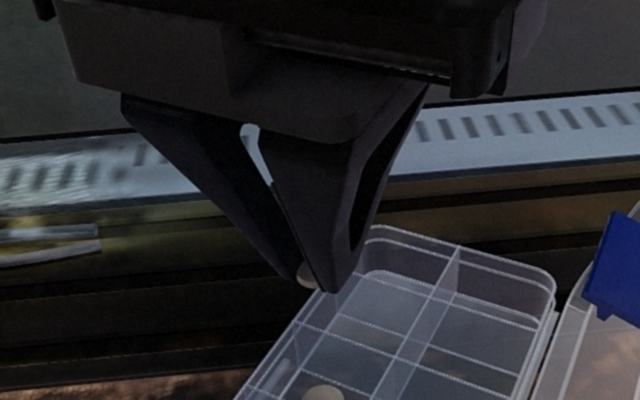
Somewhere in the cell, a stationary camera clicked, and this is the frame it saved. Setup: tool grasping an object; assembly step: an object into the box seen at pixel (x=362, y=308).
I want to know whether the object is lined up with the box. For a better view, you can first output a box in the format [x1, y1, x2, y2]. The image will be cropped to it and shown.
[110, 10, 500, 400]
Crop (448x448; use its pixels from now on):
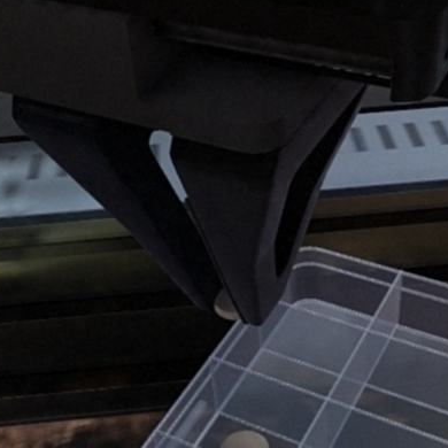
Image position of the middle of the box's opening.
(289, 343)
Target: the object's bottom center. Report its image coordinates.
(237, 307)
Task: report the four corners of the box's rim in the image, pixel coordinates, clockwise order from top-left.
(257, 296), (365, 330), (326, 397), (212, 356)
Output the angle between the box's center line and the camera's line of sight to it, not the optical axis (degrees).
45
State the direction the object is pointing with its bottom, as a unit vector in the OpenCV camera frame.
[0.06, 0.80, 0.59]
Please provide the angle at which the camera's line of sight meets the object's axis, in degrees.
47
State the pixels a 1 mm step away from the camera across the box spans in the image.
2.9
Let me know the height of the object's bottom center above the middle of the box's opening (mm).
1.4
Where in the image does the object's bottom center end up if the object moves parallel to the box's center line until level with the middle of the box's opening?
(237, 311)
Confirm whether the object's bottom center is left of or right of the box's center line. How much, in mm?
12.6 mm left
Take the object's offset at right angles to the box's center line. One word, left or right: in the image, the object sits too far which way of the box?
left
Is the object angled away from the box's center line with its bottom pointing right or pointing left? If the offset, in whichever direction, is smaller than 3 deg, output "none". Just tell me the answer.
none
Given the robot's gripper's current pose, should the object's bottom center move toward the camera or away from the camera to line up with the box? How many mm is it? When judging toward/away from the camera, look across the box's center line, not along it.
12.5 mm toward
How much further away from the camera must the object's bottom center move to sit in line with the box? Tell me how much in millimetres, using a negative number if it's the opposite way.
-12.5
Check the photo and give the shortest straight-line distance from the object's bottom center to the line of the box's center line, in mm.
17.7
